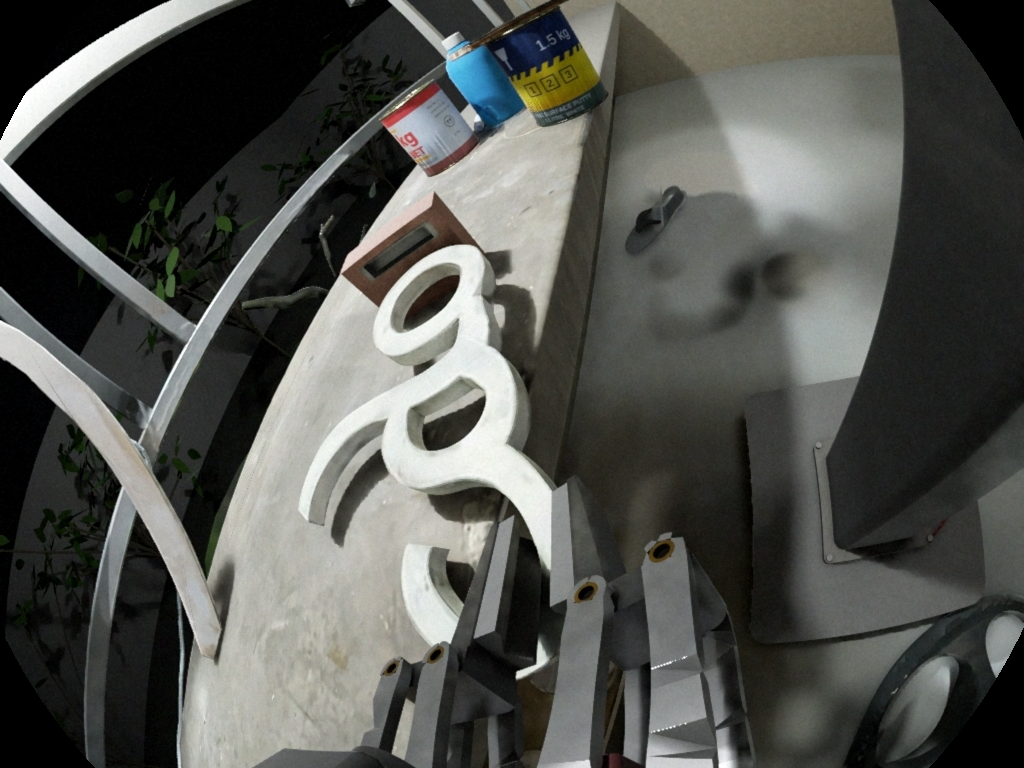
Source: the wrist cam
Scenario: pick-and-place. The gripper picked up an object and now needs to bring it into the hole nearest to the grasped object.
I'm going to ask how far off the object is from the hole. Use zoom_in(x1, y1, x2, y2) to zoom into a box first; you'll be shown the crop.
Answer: zoom_in(220, 150, 600, 530)
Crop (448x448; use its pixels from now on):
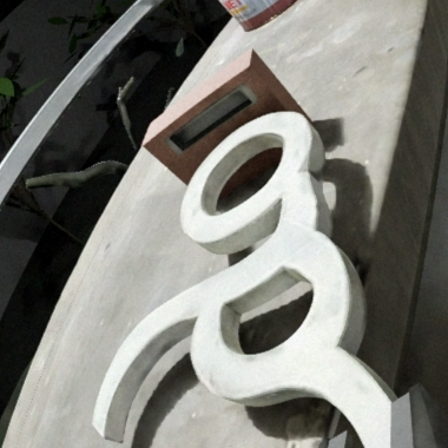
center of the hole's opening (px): (209, 120)
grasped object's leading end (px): (235, 141)
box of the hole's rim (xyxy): [168, 86, 252, 151]
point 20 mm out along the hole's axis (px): (205, 136)
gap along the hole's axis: 9.0 mm
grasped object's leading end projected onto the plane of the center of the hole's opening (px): (236, 134)
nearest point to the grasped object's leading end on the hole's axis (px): (207, 127)
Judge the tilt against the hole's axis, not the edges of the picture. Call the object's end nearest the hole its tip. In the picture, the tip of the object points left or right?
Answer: left
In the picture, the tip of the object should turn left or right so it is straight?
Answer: right
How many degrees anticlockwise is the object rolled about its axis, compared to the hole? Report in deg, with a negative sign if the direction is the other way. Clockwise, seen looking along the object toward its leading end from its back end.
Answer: 1
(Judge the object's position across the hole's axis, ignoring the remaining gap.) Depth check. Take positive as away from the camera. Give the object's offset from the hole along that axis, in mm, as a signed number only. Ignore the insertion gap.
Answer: +7.5
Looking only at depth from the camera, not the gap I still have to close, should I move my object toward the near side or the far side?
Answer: Toward the near side.
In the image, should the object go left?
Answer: Yes
